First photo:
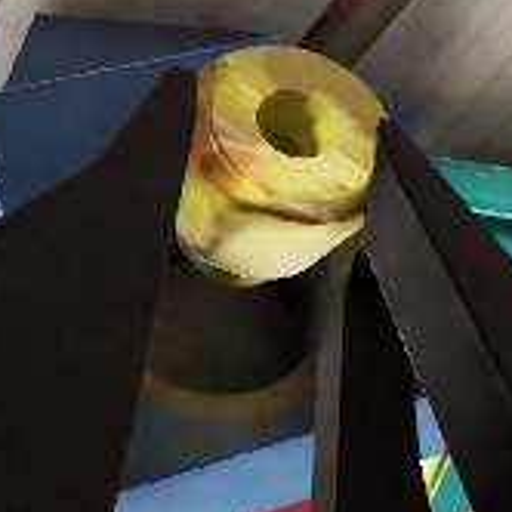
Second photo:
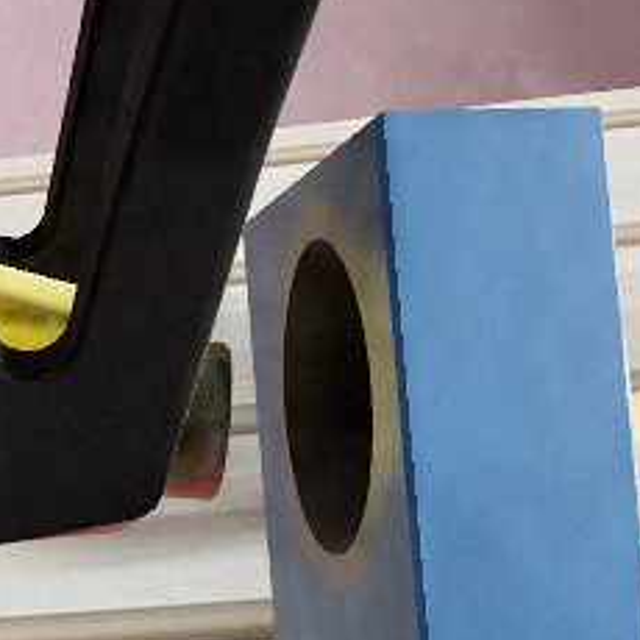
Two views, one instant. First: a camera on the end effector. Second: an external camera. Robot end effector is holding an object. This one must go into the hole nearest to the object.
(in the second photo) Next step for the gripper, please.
Swing the object's rear end 7.3° down in the image and 6.2° towards the camera, pivoting on its leading end. Then slide it straight in.
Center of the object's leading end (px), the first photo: (232, 234)
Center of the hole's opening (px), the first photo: (212, 289)
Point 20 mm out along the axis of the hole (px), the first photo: (238, 184)
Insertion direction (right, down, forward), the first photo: [-0.11, 0.75, 0.65]
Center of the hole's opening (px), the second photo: (324, 398)
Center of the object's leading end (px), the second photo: (222, 422)
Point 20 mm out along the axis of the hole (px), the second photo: (86, 413)
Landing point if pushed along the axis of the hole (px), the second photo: (320, 416)
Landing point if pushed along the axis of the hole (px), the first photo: (222, 276)
